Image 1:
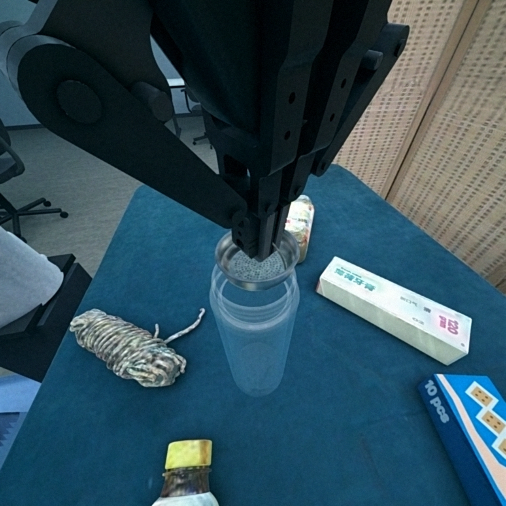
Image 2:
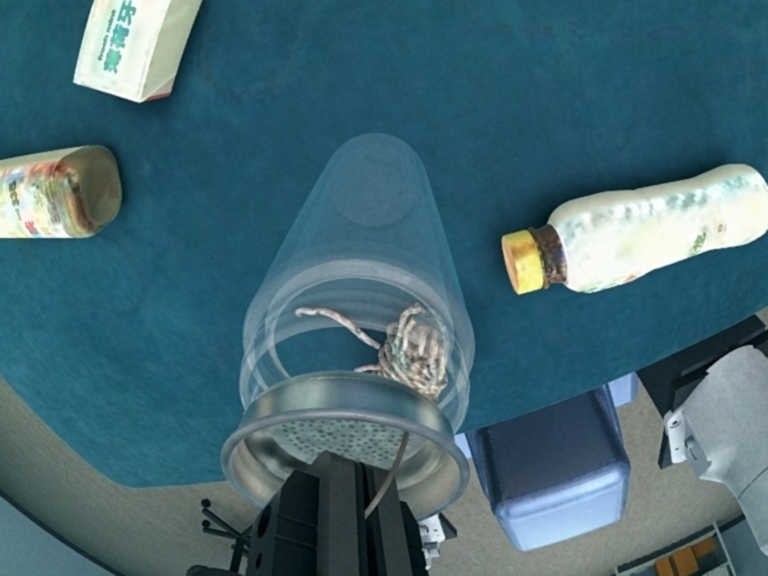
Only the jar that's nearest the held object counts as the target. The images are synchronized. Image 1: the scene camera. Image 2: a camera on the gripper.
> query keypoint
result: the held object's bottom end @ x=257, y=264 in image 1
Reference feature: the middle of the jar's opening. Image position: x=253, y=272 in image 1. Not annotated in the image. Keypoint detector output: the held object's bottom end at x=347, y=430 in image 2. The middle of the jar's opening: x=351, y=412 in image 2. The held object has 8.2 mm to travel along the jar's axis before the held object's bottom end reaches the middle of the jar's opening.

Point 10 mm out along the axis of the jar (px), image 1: x=253, y=262
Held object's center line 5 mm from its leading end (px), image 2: x=346, y=448
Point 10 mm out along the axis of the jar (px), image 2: x=348, y=444
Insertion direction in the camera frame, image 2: [0.01, -0.53, 0.85]
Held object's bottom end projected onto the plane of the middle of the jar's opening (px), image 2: x=349, y=404
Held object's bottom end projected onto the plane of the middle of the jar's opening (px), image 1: x=258, y=273
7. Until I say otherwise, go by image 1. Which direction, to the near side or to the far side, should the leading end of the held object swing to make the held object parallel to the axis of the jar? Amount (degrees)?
Near side, 1 degree
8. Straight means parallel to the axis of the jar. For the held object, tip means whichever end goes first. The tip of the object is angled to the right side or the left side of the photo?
It is angled to the right side.
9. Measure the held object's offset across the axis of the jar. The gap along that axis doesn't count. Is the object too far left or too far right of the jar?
right
